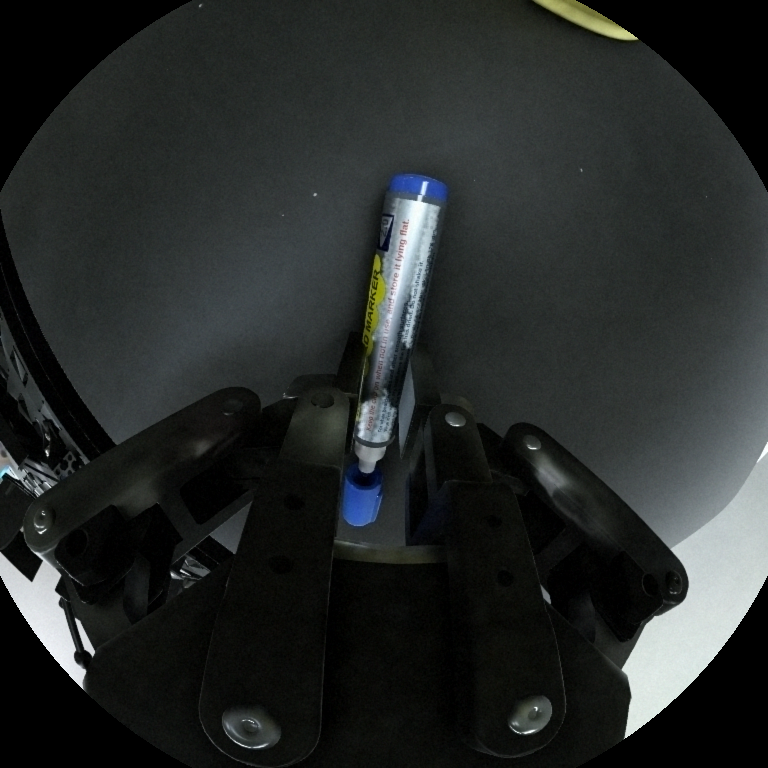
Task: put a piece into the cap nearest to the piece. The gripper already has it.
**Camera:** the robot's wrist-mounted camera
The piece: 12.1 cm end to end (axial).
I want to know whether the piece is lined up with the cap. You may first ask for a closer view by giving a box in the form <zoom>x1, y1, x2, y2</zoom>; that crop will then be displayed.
<zoom>330, 410, 430, 510</zoom>
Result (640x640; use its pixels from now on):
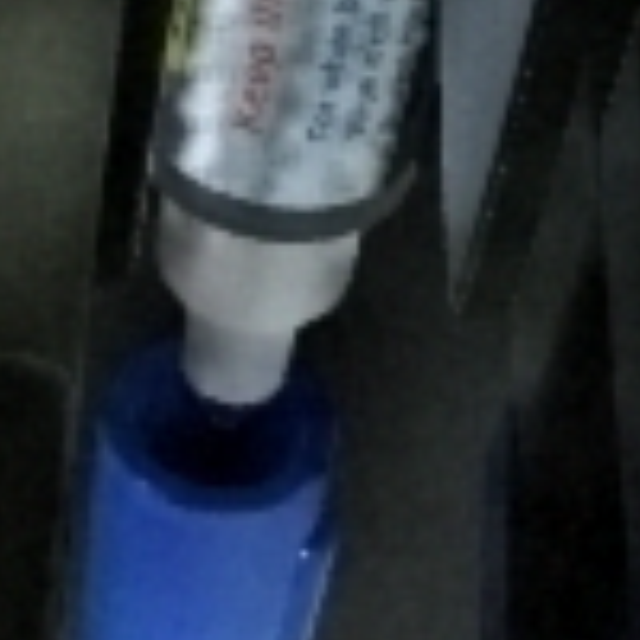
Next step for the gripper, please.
It's lined up and straight, so guide it straight in.
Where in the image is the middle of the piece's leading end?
(223, 421)
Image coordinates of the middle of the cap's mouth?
(219, 418)
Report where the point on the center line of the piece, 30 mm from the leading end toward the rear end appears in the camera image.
(279, 114)
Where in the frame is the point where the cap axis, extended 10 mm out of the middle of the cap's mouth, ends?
(234, 327)
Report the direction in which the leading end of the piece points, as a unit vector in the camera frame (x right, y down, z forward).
[-0.16, 0.83, 0.53]
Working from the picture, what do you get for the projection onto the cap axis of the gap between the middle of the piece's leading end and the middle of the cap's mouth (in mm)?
2.0 mm
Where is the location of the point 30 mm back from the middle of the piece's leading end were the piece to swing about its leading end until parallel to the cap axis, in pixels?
(276, 111)
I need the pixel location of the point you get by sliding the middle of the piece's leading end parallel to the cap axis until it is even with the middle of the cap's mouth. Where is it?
(220, 438)
